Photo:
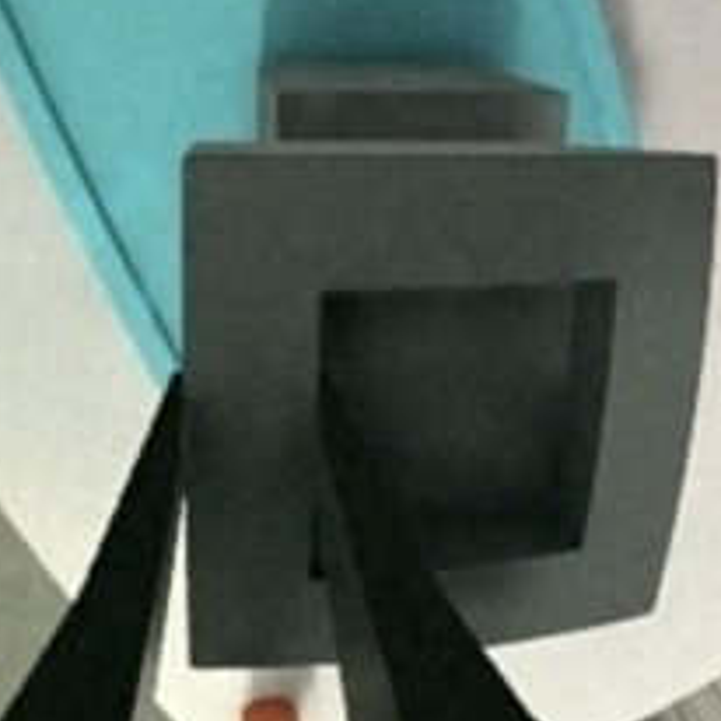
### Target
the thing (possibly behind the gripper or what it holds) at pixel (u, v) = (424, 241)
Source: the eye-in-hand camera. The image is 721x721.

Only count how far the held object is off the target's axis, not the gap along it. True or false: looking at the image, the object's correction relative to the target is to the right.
True
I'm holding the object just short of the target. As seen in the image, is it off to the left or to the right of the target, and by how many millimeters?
To the left, 24.0 mm
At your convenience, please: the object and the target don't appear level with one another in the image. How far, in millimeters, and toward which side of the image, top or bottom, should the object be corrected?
Toward the top, 8.3 mm
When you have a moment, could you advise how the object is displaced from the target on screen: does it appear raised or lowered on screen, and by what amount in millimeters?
Lowered, 8.3 mm
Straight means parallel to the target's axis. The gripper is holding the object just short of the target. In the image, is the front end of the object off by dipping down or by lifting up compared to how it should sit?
down
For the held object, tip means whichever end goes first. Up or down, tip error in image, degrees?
Down 10°
